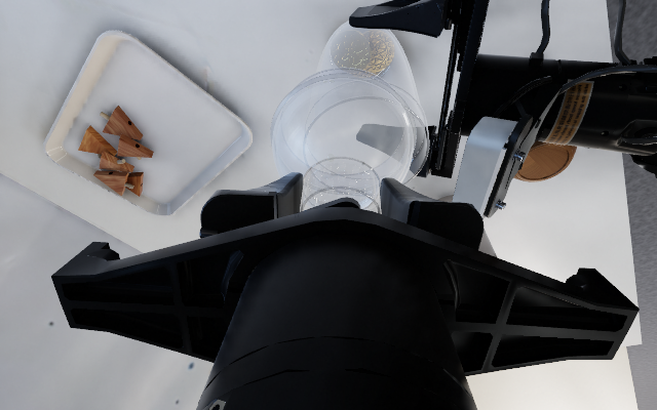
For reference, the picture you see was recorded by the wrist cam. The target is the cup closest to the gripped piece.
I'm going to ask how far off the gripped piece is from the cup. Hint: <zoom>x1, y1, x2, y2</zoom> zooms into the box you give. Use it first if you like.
<zoom>160, 0, 490, 330</zoom>
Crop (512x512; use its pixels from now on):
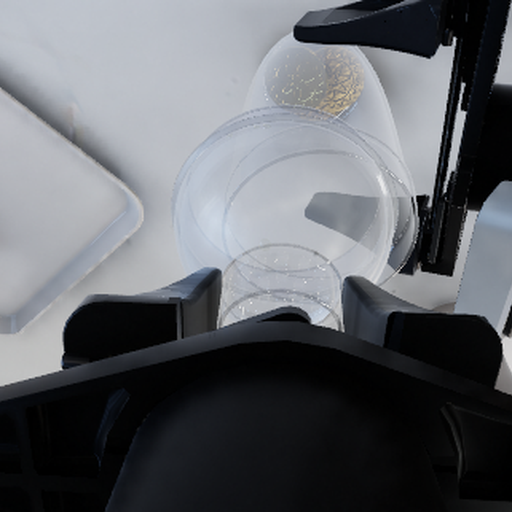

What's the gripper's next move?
Move the gripped piece 14 mm right and 22 mm farther from the camera. Then push it straight in.

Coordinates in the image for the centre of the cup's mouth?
(318, 237)

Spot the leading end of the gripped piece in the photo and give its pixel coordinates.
(284, 199)

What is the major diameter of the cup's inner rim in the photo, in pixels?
190 px

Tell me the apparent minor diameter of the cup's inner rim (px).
147 px

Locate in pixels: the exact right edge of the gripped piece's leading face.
(383, 197)

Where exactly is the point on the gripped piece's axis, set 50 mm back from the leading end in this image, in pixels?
(281, 282)

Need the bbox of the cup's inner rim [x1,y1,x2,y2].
[225, 153, 414, 302]

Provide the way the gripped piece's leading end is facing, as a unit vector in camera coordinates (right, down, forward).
[0.05, -0.72, 0.69]

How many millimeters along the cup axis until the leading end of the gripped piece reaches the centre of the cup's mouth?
2 mm

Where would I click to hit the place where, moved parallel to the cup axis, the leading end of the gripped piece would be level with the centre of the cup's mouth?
(284, 195)

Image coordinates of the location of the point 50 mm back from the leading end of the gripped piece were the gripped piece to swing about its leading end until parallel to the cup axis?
(281, 284)
